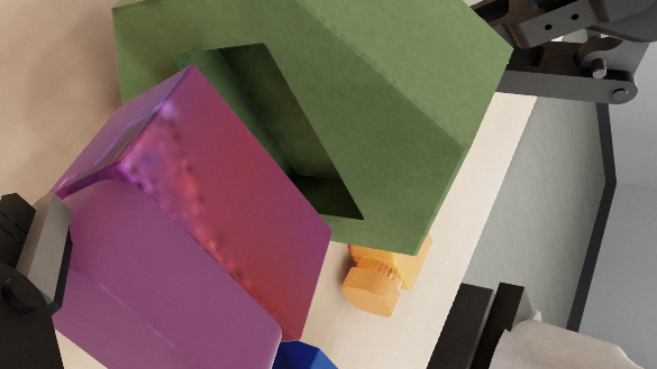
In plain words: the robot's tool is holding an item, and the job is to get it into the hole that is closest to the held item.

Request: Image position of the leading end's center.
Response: (228,170)

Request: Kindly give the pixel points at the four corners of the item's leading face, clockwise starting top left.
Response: (117,107), (194,61), (334,229), (253,250)

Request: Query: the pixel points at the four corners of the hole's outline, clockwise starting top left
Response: (169,54), (264,42), (365,220), (277,207)

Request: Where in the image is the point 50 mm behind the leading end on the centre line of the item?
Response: (149,323)

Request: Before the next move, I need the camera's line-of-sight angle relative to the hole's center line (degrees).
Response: 59°

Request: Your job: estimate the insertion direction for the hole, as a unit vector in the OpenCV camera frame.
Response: [0.49, -0.74, 0.45]

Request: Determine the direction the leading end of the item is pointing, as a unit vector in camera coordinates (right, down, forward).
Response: [0.31, -0.68, 0.67]

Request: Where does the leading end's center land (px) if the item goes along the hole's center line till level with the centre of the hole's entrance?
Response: (251,137)

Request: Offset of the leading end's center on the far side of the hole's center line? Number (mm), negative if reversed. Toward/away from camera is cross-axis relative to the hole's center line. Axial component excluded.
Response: 4.7

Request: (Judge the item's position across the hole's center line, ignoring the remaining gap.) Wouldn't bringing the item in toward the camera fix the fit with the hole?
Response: Yes

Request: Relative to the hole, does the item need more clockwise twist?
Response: Yes.

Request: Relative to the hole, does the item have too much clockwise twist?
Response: No.

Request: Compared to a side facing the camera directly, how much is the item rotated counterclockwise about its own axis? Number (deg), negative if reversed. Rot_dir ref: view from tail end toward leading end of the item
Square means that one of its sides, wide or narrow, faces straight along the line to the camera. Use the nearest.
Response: -30

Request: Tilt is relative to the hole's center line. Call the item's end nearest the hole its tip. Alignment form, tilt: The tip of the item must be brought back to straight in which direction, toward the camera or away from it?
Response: The tip must be brought back 15° toward the camera.

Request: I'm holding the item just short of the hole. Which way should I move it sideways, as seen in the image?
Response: Right.

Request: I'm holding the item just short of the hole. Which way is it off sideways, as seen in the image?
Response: Left.

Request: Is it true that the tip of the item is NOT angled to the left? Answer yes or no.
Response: no

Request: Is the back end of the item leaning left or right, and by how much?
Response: Right, 6°
